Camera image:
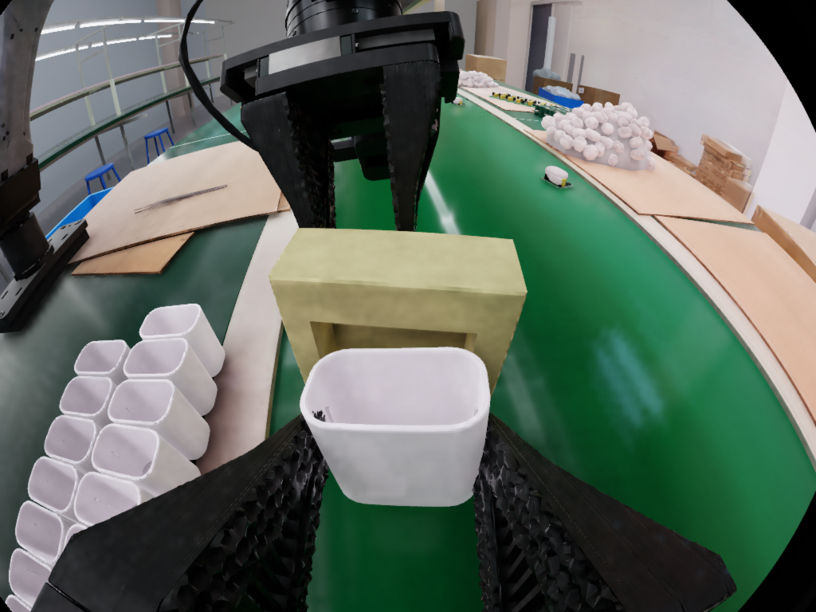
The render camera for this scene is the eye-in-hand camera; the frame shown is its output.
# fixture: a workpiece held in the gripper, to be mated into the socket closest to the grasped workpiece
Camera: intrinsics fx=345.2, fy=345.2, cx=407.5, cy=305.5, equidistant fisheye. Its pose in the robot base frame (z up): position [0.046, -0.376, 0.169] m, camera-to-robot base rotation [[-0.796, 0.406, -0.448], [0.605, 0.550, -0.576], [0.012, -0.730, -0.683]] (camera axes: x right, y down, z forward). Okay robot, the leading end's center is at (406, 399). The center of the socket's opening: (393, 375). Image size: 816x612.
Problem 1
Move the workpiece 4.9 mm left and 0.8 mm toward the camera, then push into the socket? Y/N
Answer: No. Swing the workpiece's rear end 9° away from the camera, pivoting on its leading end. Twist it 6° clockwise, as seen from its rear end. Then make that move, and guide it straight in.
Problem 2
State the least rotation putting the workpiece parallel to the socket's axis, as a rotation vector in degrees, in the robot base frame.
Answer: [-7, 6, -1]
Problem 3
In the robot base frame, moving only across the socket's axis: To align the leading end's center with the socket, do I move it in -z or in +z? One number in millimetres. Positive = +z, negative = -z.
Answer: 1.2
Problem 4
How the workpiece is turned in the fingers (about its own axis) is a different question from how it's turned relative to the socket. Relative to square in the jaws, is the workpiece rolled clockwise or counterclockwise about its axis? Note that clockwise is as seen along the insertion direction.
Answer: counterclockwise
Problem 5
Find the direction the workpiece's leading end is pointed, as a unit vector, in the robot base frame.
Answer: [-0.66, -0.74, -0.15]
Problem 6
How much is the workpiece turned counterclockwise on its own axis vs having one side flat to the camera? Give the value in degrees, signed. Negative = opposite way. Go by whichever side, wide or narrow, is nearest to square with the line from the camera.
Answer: 9
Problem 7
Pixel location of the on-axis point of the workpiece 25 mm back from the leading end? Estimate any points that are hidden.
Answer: (398, 470)
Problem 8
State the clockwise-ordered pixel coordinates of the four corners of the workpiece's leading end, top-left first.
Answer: (334, 348), (466, 345), (463, 437), (361, 436)
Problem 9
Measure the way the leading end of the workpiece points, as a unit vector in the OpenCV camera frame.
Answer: [0.07, -0.56, 0.83]
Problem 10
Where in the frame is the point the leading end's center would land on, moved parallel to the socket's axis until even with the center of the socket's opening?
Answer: (408, 378)
